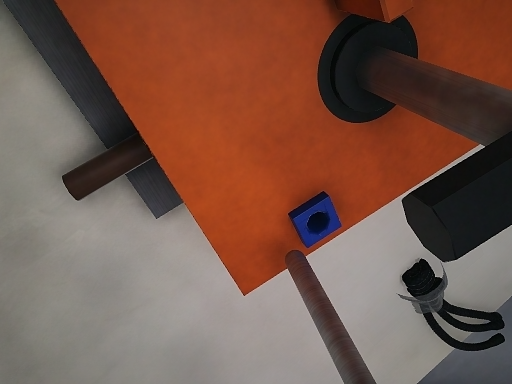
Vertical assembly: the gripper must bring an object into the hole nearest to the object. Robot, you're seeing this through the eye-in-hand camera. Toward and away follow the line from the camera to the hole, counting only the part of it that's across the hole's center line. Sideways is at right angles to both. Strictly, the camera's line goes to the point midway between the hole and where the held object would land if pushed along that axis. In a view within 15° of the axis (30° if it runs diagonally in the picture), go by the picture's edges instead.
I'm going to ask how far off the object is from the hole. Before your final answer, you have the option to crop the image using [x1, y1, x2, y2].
[220, 180, 370, 330]
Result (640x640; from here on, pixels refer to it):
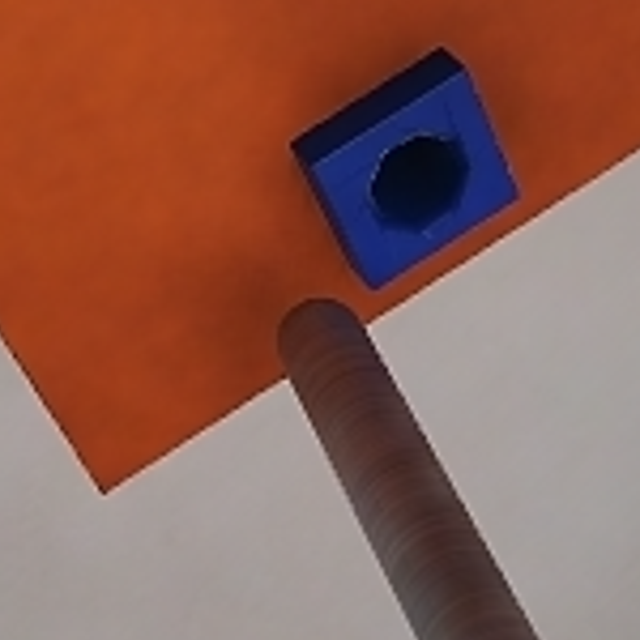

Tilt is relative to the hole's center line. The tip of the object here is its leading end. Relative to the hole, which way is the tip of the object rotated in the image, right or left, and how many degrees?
Right, 7 degrees

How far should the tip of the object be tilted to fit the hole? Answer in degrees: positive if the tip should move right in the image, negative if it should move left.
-7°

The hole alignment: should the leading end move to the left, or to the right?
Right

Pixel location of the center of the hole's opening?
[419, 183]

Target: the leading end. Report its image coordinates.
[307, 317]

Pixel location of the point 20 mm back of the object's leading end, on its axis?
[381, 456]

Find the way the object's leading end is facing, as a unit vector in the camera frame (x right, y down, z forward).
[-0.24, -0.47, 0.85]

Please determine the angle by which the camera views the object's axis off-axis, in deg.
40

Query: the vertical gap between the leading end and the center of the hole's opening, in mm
5.5

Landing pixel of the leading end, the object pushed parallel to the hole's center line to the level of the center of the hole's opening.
[282, 285]

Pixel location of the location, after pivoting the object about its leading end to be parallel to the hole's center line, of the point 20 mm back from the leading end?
[411, 445]
